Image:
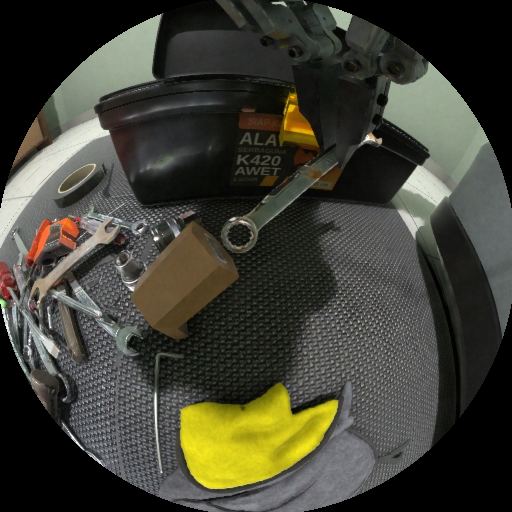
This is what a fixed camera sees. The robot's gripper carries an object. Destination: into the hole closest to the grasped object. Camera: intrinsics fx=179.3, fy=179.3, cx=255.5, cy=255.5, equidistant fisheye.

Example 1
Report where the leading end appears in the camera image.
[225, 246]

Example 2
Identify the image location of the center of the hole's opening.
[215, 247]

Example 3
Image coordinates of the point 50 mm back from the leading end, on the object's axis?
[305, 180]

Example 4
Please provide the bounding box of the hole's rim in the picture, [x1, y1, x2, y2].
[205, 234, 225, 262]

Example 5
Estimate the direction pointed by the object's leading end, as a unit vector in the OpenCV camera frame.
[-0.75, 0.66, -0.06]

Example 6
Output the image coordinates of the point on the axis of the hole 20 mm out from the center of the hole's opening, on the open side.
[249, 218]

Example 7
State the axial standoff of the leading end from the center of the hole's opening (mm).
4.1 mm

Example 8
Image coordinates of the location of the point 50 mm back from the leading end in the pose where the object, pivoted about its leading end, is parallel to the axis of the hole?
[310, 176]

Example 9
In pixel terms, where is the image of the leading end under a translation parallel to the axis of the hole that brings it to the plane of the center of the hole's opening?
[218, 252]

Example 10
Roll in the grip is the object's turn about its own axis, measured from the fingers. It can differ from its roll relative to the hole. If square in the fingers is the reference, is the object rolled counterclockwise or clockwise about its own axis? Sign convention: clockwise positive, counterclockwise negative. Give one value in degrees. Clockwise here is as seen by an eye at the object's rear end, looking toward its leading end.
-19

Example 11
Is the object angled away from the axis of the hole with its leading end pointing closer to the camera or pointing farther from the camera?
closer

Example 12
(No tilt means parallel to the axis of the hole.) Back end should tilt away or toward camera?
toward

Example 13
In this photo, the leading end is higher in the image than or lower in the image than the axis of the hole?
lower

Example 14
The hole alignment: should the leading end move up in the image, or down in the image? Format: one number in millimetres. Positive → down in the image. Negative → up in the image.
-2.7

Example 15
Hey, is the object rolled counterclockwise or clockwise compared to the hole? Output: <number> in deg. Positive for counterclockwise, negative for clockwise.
29

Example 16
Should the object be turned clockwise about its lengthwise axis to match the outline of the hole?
yes
